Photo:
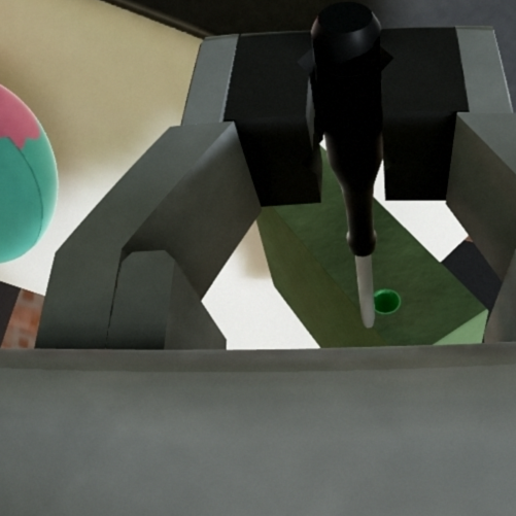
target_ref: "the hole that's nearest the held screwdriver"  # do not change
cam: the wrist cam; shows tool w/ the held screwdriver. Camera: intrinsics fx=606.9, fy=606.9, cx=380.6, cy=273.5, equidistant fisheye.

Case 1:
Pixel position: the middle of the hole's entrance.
[385, 301]

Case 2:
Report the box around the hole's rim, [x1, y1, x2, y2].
[371, 290, 399, 312]

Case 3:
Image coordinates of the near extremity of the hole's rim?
[386, 312]

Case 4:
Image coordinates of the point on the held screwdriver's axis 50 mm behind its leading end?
[358, 200]

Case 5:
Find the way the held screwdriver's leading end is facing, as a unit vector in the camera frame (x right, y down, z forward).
[0.02, 0.50, 0.86]

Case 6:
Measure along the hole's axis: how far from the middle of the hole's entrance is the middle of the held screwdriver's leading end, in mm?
0.1 mm

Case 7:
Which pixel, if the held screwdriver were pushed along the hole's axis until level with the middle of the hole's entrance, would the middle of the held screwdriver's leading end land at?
[368, 326]

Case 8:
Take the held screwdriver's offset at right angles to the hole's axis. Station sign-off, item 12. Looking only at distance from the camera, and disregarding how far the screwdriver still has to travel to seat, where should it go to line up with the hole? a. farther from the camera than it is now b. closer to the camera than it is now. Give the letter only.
a

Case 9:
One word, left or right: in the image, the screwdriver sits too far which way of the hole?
left

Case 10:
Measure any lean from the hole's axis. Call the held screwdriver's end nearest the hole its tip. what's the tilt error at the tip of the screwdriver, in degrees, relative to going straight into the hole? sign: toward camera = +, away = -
-8°

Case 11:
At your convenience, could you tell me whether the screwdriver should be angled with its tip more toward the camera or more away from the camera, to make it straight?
Toward

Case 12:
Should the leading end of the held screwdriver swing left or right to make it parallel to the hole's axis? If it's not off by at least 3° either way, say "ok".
ok
